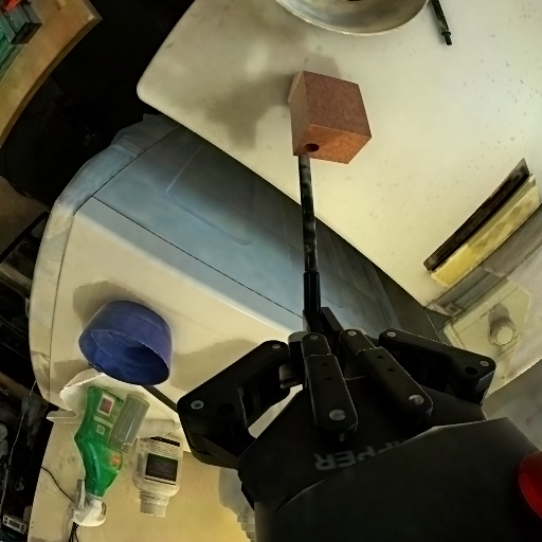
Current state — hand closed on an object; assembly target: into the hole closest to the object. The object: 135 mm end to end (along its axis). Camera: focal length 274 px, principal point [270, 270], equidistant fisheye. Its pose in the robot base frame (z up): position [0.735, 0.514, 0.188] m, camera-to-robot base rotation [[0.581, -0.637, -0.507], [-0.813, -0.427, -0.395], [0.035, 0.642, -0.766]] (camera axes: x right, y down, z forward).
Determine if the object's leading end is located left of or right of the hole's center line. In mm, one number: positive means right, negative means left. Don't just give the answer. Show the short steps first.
Leading end at [303, 155], hole at [311, 147]
Gap along the axis ≈ 3.9 mm
Pushed straight in, it lands at [303, 151]
Its miss has a component of 8.5 px left
Scale that way ≈ 1.4 px/mm
Offset = 8.5 / 1.4 = 6.1 mm
Answer: -6.1

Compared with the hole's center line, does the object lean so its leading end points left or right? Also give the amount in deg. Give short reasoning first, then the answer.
Leading end at [303, 155]
50 mm back along its center line: [308, 220]
If it were straight, that would be at [307, 220]
The difference has a component of 1.0 px right
At about 1.54 px/mm, that's 1.0 / 1.54 = 0.6 mm
Its tail end leans asin(0.6 / 50) = 1° that way, so its leading end points left
Answer: left, 1°

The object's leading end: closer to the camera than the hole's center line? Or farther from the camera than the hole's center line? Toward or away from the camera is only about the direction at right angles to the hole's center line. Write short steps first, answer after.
Leading end at [303, 155], hole at [311, 147]
Gap along the axis ≈ 3.9 mm
Pushed straight in, it lands at [303, 151]
Its miss has a component of 3.2 px farther from the camera
Scale that way ≈ 0.77 px/mm
Offset = 3.2 / 0.77 = 4.2 mm
Answer: farther

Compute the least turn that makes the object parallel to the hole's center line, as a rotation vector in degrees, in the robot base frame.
[-1, 0, -1]

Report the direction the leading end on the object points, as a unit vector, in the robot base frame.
[0.53, 0.38, -0.76]

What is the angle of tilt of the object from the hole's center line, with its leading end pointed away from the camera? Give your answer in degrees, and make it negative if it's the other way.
0

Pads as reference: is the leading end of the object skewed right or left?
right

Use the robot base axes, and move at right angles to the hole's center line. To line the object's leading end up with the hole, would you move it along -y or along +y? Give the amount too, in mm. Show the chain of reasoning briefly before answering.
Move right ≈ 6.1 mm, along [0.68, -0.72, 0.13]
Move farther from the camera ≈ -4.1 mm, along [-0.50, -0.59, -0.64]
y: 6.1 × -0.72 + -4.1 × -0.59 = -2.0 mm
Answer: -y, 2.0 mm
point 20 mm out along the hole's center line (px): [313, 171]
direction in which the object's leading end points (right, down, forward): [-0.02, -0.99, 0.16]
